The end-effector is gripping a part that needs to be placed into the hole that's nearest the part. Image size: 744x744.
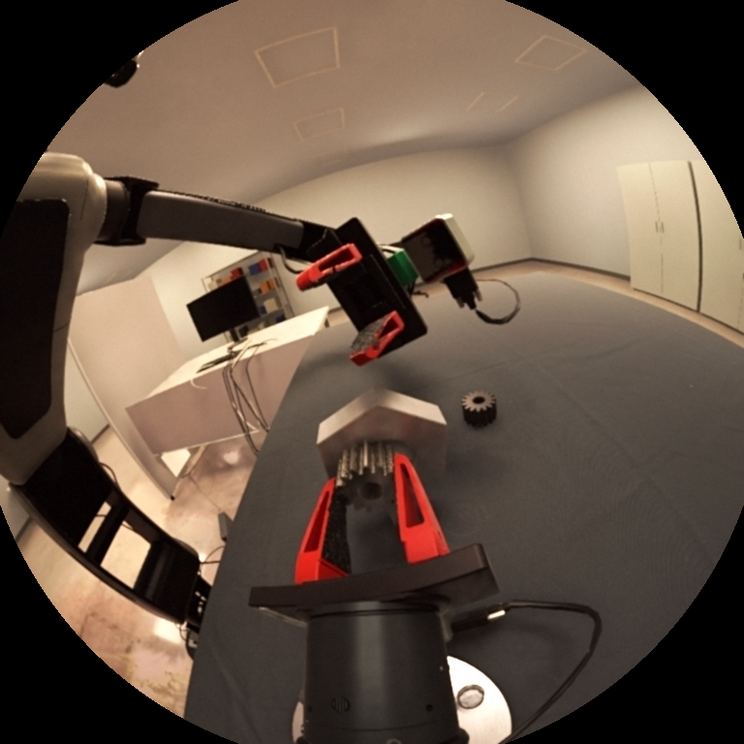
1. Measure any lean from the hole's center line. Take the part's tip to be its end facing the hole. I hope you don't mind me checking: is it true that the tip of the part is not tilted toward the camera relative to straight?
Yes
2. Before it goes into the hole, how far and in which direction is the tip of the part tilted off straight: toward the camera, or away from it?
4.0° away from the camera
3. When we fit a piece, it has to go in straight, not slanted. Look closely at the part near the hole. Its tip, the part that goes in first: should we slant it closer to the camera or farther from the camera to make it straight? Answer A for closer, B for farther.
A
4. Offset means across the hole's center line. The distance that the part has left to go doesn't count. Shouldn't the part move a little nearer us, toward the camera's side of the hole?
No
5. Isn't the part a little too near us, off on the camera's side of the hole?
Yes
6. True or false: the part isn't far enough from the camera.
True
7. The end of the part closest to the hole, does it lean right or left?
It leans right.
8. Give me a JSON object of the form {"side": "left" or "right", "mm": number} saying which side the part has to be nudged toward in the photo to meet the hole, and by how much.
{"side": "right", "mm": 10.8}
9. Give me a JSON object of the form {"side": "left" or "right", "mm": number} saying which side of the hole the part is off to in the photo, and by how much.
{"side": "left", "mm": 10.8}
